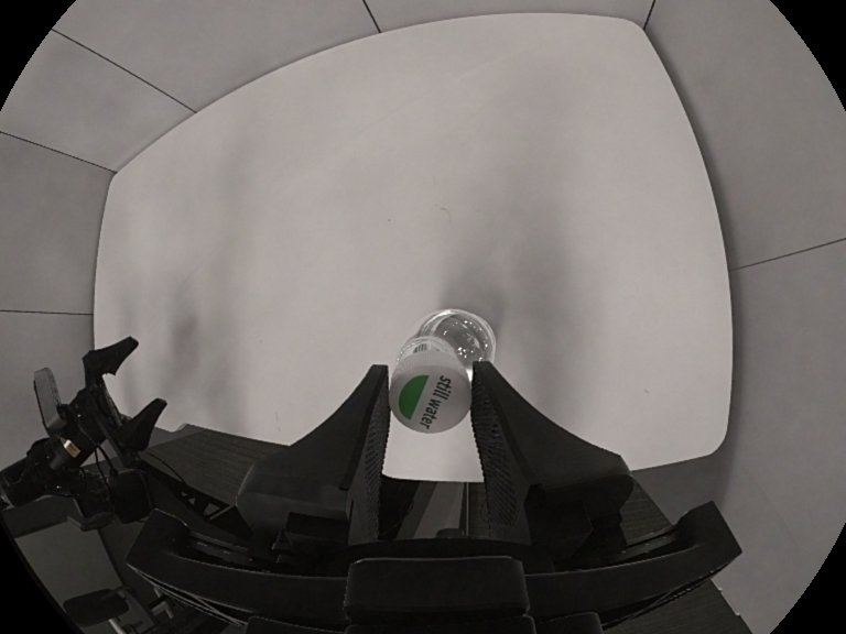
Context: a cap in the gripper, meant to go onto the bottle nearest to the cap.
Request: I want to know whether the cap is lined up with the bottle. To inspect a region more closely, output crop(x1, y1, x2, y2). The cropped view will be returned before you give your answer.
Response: crop(360, 290, 530, 460)
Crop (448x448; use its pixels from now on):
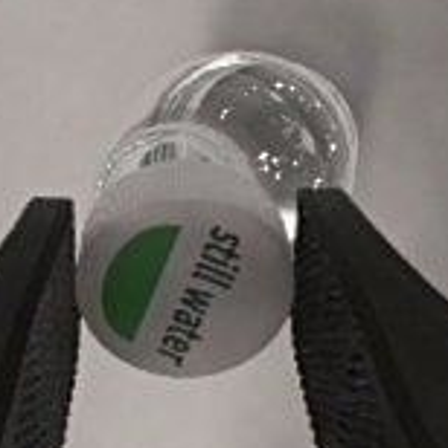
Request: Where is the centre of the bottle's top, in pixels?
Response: (164, 207)
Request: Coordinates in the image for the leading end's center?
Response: (184, 252)
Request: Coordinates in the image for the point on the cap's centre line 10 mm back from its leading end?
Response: (185, 288)
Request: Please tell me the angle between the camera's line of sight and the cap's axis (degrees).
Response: 30 degrees
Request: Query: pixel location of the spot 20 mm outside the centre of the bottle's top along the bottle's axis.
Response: (131, 226)
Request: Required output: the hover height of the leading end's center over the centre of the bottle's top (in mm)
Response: 11.1 mm
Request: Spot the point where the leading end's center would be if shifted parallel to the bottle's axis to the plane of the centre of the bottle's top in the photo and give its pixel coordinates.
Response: (198, 240)
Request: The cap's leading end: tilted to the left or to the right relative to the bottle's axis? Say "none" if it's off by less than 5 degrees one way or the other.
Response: left
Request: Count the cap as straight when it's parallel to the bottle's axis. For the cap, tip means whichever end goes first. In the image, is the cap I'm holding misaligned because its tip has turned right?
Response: No
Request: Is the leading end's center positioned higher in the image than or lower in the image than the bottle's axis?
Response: lower
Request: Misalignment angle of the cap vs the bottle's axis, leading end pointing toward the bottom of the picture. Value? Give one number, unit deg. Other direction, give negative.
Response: -19
